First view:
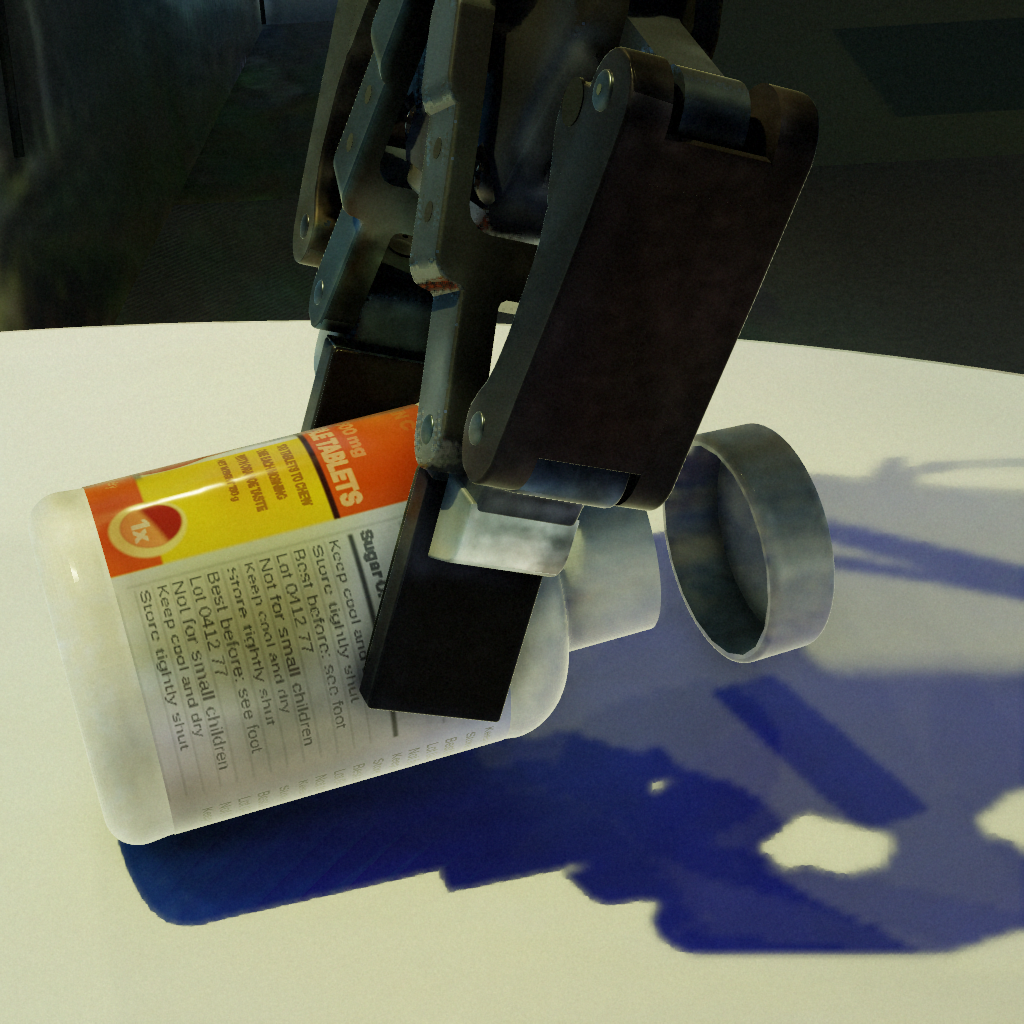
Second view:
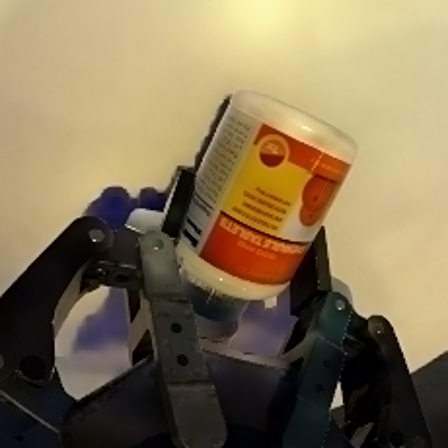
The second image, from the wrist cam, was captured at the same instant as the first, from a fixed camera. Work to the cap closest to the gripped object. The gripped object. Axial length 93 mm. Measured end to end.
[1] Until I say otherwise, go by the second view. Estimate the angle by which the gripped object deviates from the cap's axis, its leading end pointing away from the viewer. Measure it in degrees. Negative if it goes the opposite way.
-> -5.7
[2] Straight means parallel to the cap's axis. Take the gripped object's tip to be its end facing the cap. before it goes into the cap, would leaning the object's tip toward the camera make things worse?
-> yes
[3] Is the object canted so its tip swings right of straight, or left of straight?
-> Left
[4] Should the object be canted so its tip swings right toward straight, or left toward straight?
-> Right
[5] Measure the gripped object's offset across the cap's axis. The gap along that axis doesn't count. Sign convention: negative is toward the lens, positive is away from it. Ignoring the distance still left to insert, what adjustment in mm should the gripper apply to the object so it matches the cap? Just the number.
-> 9.7
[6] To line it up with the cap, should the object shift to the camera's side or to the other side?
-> the other side
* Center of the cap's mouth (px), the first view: (714, 550)
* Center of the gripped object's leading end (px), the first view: (621, 527)
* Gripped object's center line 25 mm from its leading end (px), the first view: (478, 566)
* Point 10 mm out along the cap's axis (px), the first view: (662, 563)
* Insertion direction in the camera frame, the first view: [0.92, -0.22, 0.34]
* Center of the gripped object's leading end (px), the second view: (208, 297)
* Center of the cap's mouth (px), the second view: (202, 312)
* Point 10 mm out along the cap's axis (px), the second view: (207, 298)
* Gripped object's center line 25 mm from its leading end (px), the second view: (231, 254)
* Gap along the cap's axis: 18.1 mm
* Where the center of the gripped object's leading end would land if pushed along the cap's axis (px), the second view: (197, 324)
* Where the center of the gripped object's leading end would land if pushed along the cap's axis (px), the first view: (718, 503)
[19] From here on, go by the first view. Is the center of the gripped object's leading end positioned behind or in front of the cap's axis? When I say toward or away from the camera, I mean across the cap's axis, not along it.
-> In front
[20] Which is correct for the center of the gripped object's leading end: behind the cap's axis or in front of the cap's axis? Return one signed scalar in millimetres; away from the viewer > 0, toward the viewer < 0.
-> -6.2
